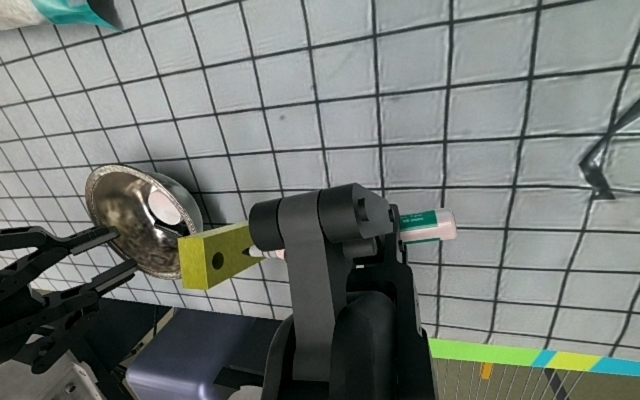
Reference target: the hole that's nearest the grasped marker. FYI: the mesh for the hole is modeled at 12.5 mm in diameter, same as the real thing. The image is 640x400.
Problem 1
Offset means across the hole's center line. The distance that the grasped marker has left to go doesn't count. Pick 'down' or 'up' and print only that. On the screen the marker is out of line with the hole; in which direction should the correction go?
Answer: down

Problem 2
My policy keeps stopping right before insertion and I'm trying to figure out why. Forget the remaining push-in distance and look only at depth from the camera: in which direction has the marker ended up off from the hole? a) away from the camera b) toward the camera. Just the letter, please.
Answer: b

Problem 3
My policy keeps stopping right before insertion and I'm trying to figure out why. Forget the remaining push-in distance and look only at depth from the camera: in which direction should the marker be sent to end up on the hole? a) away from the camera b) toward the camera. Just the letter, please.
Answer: a

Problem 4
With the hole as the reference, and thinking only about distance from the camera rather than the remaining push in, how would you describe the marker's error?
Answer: Closer to the camera than the target

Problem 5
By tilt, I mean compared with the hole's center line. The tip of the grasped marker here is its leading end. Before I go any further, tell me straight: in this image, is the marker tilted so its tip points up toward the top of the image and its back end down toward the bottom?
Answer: No

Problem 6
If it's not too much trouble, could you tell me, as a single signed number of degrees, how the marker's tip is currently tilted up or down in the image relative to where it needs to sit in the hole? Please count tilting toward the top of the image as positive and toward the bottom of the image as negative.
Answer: -7°

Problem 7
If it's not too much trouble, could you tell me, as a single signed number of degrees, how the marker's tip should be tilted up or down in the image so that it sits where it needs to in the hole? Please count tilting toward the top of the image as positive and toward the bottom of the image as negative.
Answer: +7°

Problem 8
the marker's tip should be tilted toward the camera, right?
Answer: yes

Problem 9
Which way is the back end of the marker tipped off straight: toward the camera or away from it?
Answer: The back end is tipped toward the camera.
